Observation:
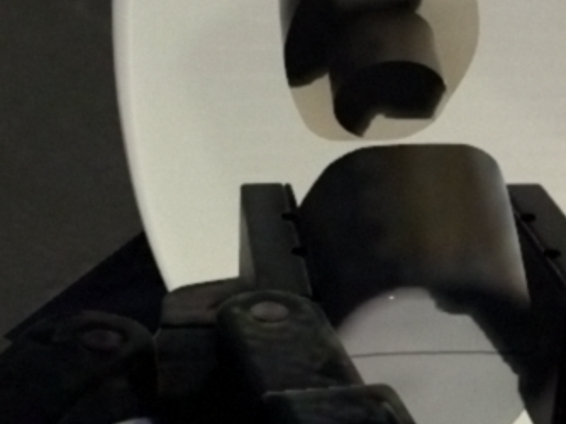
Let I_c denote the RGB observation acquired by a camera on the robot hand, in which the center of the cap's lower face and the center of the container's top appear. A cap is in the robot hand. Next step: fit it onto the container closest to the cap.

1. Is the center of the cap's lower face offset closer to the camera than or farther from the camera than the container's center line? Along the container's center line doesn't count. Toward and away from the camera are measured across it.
closer
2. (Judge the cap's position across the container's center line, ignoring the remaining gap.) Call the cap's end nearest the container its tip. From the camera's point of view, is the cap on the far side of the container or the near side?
The near side
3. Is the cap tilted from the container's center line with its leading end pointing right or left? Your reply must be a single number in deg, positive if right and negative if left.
-0.9
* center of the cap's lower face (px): (393, 255)
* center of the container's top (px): (391, 102)
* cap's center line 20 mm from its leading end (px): (415, 377)
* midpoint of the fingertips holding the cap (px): (382, 248)
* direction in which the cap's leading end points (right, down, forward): [0.01, -0.76, 0.65]
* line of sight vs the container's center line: 46.2°
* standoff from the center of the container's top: 33.2 mm
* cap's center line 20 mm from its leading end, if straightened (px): (413, 378)
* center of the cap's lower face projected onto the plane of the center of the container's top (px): (367, 88)
